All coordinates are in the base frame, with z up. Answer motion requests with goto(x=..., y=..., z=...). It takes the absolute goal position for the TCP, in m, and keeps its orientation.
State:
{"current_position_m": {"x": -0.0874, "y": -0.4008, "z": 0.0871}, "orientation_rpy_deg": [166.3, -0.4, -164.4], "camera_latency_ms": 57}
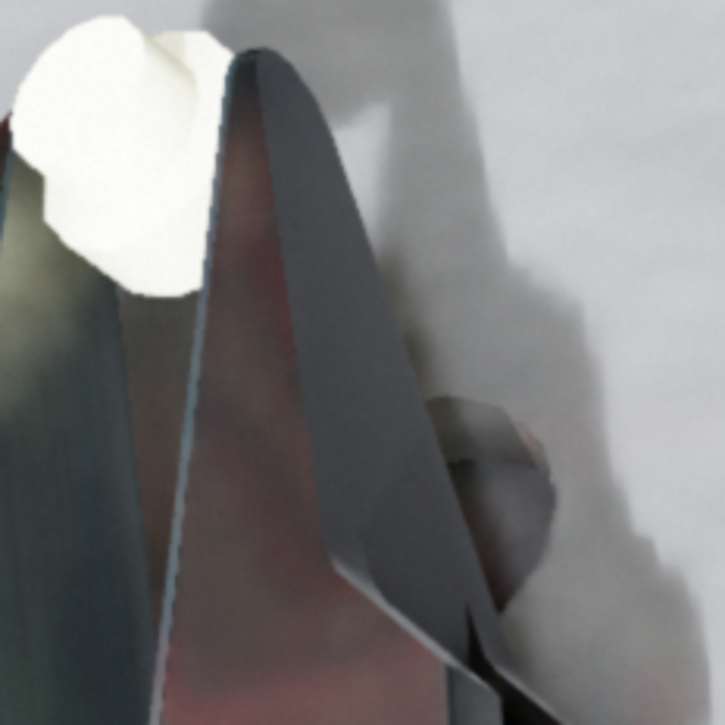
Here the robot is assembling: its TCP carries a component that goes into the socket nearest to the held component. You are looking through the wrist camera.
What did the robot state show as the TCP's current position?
{"x": -0.0874, "y": -0.4008, "z": 0.0871}

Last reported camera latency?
57 ms
